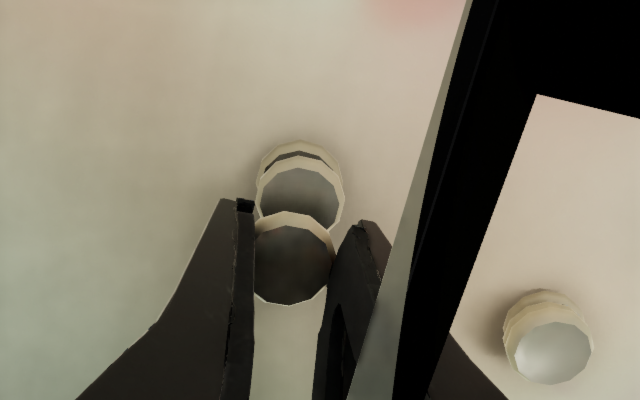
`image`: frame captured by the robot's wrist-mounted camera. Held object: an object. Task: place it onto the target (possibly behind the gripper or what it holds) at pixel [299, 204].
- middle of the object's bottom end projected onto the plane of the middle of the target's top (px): (290, 222)
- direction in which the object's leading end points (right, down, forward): [-0.09, -0.36, 0.93]
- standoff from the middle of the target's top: 12.5 mm
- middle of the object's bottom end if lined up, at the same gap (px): (296, 235)

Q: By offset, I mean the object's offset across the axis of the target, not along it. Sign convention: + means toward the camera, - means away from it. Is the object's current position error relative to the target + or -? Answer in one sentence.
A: The error is -.

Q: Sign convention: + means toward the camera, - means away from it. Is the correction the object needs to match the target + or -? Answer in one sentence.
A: The correction is +.
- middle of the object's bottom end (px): (286, 254)
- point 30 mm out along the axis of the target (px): (290, 289)

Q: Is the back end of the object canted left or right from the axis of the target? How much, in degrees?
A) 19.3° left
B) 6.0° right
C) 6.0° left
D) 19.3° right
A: B

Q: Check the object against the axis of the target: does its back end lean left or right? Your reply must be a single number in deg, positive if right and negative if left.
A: 6.0

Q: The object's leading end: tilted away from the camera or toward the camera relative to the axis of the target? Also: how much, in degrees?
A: away, 2.4°

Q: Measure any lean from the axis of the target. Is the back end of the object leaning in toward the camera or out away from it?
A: toward
